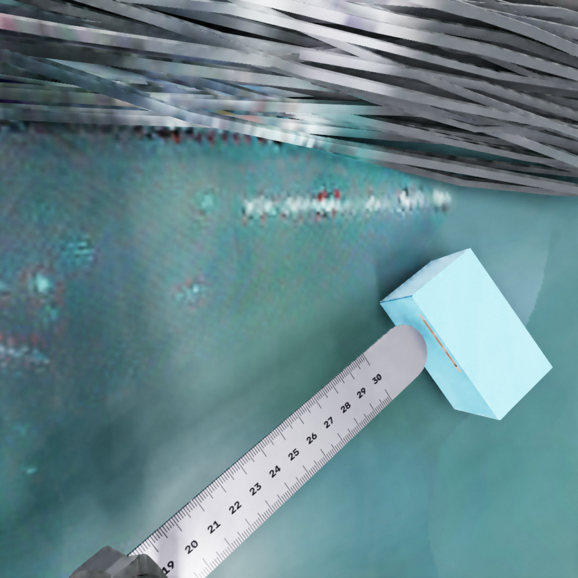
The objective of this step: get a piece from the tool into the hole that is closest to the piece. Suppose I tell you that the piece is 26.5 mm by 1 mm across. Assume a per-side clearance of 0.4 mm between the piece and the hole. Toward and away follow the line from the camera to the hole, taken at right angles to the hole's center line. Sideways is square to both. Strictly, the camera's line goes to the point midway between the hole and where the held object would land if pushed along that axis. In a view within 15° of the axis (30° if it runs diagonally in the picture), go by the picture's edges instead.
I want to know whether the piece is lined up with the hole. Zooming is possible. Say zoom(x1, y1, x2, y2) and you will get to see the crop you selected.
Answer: zoom(280, 270, 510, 500)
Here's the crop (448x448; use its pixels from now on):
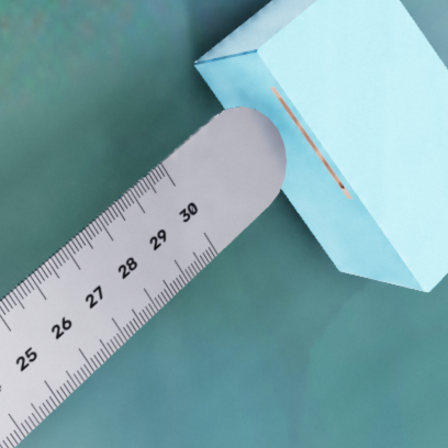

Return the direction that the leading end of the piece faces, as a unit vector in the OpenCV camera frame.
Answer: [0.76, -0.55, 0.35]

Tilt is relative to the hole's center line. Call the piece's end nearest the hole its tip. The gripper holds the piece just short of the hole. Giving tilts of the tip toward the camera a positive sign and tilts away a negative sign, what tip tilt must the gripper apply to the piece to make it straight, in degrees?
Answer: +5°

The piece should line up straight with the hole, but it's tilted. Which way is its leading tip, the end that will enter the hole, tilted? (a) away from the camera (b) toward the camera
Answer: a

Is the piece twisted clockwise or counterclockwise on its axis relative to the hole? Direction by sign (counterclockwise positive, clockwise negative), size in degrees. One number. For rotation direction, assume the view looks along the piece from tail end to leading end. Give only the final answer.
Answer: -7

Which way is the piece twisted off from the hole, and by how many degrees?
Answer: Clockwise, 7°

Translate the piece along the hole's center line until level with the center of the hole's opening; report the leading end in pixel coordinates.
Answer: (285, 121)

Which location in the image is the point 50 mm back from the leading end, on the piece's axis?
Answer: (133, 259)

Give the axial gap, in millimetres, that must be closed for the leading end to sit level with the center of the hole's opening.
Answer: 3 mm

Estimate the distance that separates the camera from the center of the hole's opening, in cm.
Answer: 21.5 cm

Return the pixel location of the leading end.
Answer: (277, 129)

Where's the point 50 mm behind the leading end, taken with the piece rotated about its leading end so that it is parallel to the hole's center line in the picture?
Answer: (126, 258)

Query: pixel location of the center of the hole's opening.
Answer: (311, 143)

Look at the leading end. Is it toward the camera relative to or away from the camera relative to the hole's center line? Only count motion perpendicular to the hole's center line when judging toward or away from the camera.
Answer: Away

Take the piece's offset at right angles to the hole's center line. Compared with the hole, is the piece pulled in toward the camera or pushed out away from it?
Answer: Pushed out
